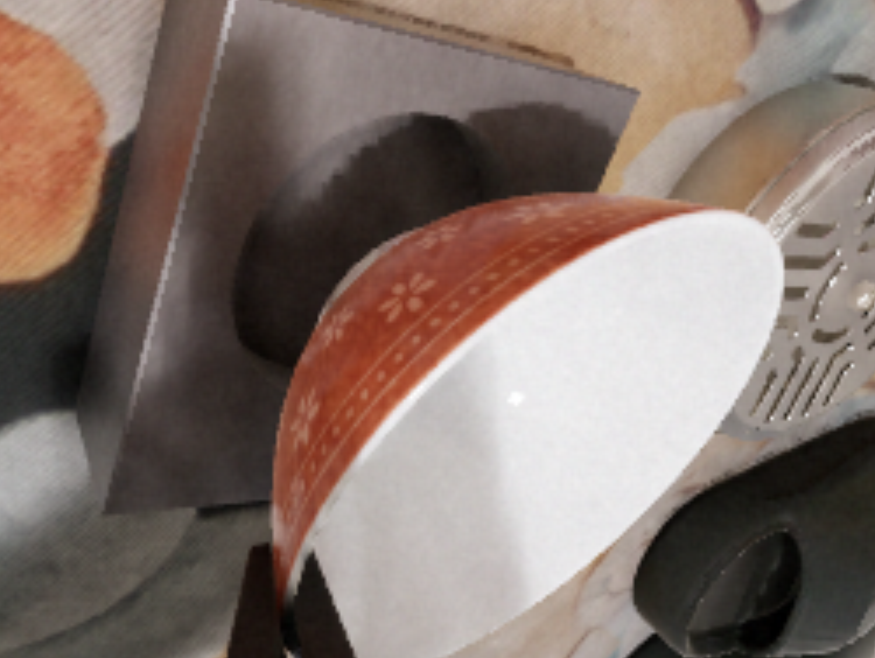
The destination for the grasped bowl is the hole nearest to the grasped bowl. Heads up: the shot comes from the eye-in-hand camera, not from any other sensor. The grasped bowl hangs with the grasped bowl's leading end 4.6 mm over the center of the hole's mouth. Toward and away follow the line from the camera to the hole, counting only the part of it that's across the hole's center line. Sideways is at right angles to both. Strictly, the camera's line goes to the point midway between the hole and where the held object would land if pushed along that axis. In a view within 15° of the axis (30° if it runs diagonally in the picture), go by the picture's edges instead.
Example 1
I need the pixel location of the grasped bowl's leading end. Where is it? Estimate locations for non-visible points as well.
(399, 309)

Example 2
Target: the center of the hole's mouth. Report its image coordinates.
(384, 268)

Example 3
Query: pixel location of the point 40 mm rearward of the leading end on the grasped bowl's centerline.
(522, 439)

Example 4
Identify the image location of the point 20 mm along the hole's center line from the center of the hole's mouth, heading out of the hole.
(434, 314)

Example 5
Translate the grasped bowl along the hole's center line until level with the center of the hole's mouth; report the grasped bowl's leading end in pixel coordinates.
(388, 299)

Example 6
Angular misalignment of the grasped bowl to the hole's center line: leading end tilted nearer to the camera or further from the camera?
nearer

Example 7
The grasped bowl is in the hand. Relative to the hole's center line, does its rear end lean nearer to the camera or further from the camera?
further

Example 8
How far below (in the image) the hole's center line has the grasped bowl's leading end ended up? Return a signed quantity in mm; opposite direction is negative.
+4.4

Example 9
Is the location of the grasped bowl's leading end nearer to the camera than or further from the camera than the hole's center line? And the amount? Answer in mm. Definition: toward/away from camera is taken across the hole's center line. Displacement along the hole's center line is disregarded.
further, 7.6 mm

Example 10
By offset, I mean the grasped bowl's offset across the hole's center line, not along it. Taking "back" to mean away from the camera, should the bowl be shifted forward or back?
forward

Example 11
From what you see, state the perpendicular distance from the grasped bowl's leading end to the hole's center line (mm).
8.8 mm
